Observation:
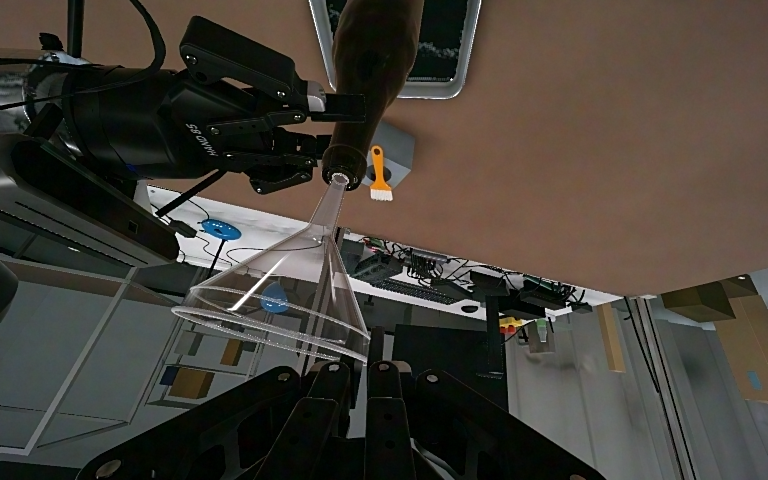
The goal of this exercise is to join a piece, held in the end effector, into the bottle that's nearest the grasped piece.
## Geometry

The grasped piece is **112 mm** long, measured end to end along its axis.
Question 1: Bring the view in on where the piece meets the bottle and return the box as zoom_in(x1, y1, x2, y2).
zoom_in(300, 130, 400, 230)
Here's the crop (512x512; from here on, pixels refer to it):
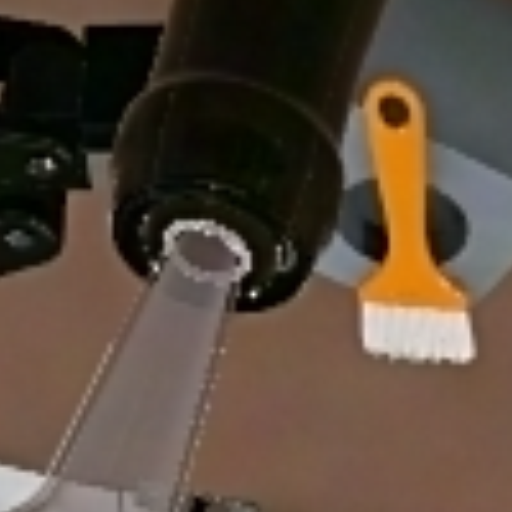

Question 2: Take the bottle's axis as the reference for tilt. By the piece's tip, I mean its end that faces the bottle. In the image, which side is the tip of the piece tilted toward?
Right

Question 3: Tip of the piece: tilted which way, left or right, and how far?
5.0° to the right
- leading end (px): [208, 247]
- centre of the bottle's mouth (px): [209, 251]
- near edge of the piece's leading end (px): [215, 220]
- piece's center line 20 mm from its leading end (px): [163, 363]
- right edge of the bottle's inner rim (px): [279, 273]
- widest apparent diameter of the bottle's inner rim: 147 px
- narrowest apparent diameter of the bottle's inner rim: 87 px
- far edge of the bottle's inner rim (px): [199, 292]
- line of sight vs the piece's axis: 53.2°
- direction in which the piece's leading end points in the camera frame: [0.22, -0.86, 0.46]
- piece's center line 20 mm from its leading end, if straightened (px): [176, 368]
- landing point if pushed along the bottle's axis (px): [211, 238]
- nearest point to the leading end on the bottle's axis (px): [207, 261]
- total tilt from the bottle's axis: 5.0°
